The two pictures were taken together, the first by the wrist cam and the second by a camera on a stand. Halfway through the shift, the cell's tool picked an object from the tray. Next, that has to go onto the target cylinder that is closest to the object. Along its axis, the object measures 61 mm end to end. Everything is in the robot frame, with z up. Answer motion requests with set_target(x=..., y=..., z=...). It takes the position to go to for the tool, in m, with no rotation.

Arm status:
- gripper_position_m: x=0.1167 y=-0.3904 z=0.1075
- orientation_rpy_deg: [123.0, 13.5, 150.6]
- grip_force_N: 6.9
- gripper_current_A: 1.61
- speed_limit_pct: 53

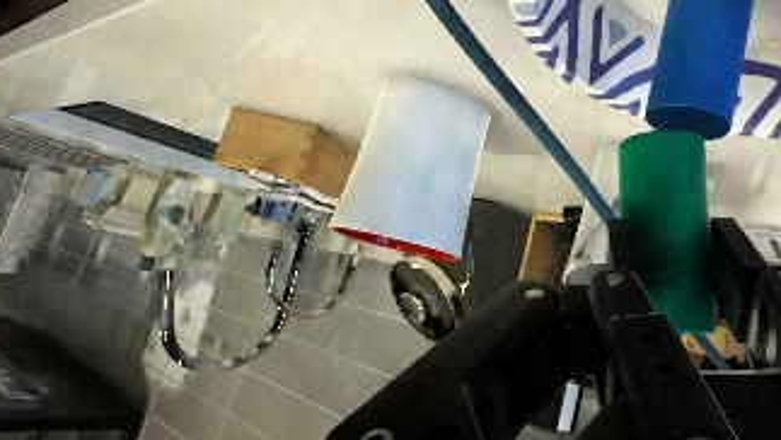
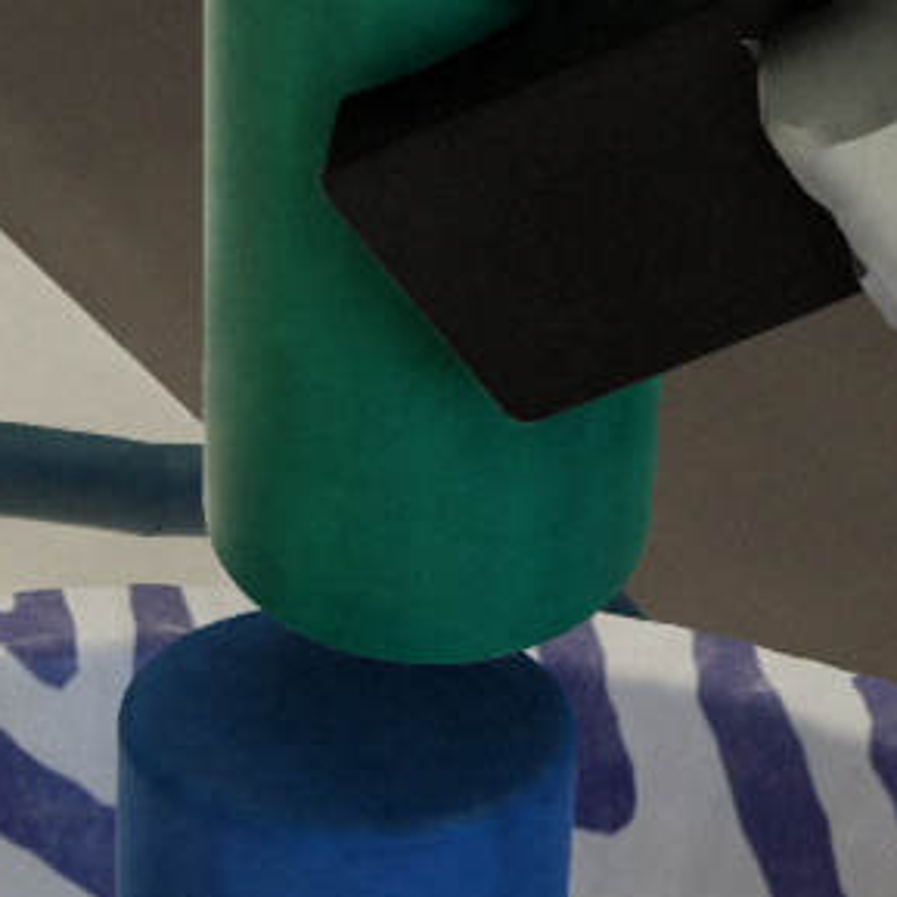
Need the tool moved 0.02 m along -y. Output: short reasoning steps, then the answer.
Now at x=0.1167 y=-0.3904 z=0.1075
Move by x=0.0000 y=-0.0200 z=0.0000
x: 0.1167 + 0.0000 = 0.1167
y: -0.3904 - 0.0200 = -0.4104
z: 0.1075 + 0.0000 = 0.1075
=> set_target(x=0.1167, y=-0.4104, z=0.1075)
